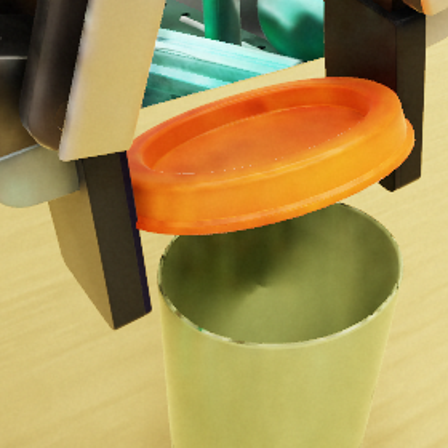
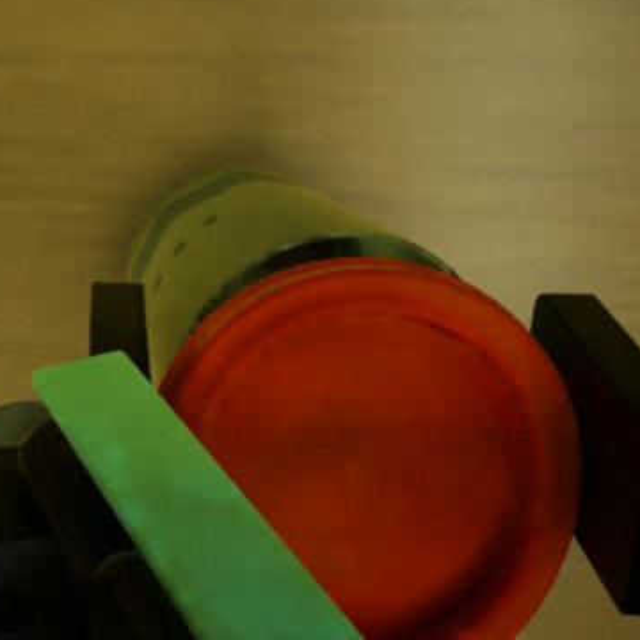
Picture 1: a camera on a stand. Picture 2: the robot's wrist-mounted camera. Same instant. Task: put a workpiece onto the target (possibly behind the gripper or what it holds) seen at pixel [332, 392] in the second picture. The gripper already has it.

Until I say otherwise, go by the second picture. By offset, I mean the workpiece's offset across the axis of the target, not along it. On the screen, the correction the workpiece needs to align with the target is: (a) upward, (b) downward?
(a) upward

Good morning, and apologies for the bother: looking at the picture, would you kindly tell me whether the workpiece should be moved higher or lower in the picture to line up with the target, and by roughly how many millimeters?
Higher, by 1.3 mm

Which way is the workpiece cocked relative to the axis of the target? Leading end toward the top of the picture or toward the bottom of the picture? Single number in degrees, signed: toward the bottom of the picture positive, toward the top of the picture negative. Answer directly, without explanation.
16

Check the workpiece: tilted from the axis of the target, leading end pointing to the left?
No
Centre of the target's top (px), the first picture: (282, 261)
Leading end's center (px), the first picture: (268, 165)
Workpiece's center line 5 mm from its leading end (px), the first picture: (261, 138)
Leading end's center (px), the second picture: (355, 474)
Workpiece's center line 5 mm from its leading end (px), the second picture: (365, 482)
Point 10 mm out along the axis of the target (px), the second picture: (353, 423)
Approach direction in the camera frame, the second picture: [-0.07, -0.26, 0.96]
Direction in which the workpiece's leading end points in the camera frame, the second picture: [0.00, 0.01, 1.00]
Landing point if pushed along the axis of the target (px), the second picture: (309, 401)
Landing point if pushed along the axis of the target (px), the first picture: (271, 270)

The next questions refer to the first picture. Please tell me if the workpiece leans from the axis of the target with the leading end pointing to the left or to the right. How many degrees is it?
Right, 12°

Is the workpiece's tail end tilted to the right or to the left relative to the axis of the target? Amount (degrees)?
Left, 12°

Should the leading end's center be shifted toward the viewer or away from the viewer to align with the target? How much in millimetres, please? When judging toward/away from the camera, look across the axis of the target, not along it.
Away, 2.7 mm

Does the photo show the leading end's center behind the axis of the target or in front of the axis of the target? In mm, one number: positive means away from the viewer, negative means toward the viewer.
-2.7
